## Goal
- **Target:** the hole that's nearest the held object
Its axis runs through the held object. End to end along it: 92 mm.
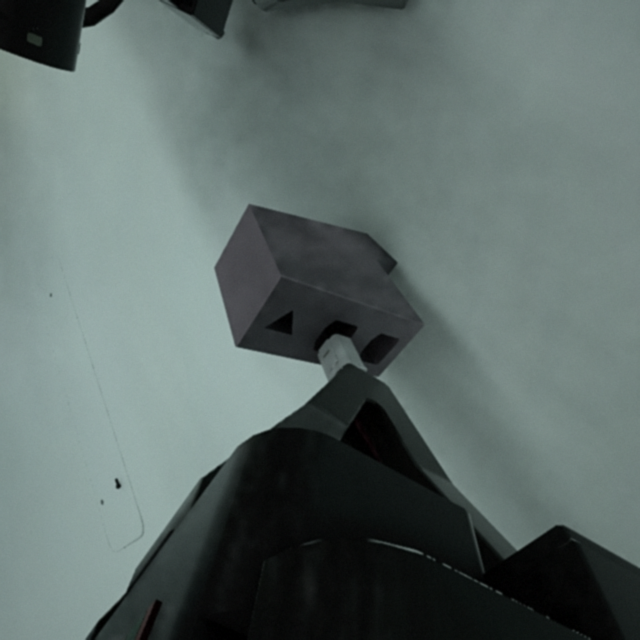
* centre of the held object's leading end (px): [333, 347]
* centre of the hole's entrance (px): [334, 338]
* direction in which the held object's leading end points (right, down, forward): [-0.29, -0.63, 0.72]
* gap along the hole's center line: 2.2 mm
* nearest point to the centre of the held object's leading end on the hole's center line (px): [336, 342]
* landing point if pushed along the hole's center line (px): [330, 342]

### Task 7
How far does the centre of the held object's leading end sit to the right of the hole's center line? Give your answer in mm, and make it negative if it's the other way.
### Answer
-1.8

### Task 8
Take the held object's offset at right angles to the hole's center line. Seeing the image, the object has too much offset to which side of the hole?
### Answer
The left

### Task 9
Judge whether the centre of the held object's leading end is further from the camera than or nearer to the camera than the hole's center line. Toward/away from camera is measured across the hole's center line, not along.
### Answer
further

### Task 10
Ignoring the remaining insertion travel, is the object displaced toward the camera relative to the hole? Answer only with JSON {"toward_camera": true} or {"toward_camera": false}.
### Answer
{"toward_camera": false}

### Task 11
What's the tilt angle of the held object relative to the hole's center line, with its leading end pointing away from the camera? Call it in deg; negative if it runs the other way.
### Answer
3
